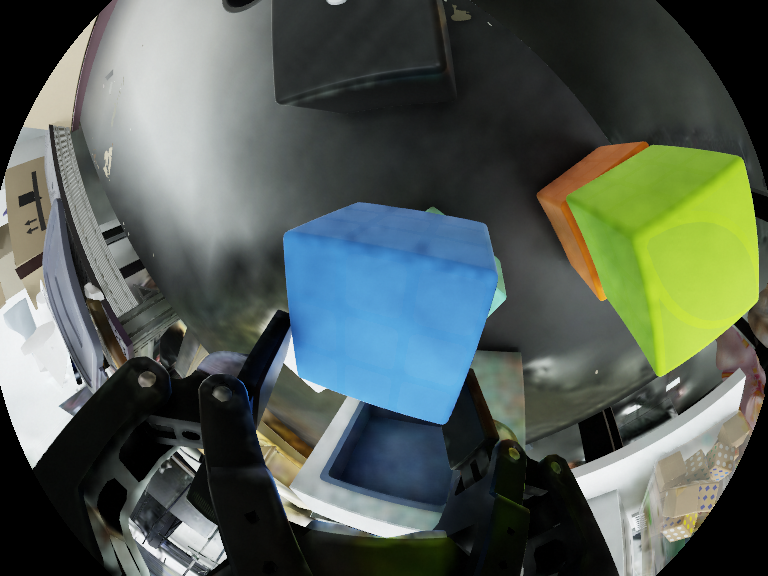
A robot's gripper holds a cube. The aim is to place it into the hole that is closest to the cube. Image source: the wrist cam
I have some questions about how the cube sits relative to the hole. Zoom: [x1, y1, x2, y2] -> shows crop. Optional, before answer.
[200, 80, 670, 550]
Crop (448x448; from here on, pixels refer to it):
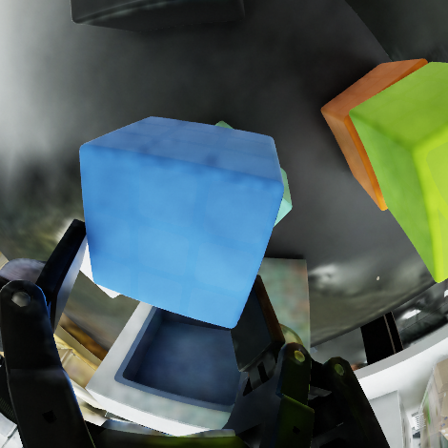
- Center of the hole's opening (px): (189, 349)
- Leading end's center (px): (179, 264)
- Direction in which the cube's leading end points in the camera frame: [-0.08, 0.88, 0.47]
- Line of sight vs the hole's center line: 33 degrees
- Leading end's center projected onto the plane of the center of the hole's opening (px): (191, 339)
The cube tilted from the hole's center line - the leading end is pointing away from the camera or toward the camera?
Away
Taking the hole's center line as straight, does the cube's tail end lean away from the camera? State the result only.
No
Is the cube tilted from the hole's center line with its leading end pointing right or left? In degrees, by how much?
12 degrees left
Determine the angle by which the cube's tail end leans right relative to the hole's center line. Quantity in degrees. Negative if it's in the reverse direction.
12
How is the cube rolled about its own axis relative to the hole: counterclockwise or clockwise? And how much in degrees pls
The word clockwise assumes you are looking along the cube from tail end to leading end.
1 degree counterclockwise
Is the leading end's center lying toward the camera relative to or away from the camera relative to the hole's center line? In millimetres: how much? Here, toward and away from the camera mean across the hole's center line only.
7.2 mm away
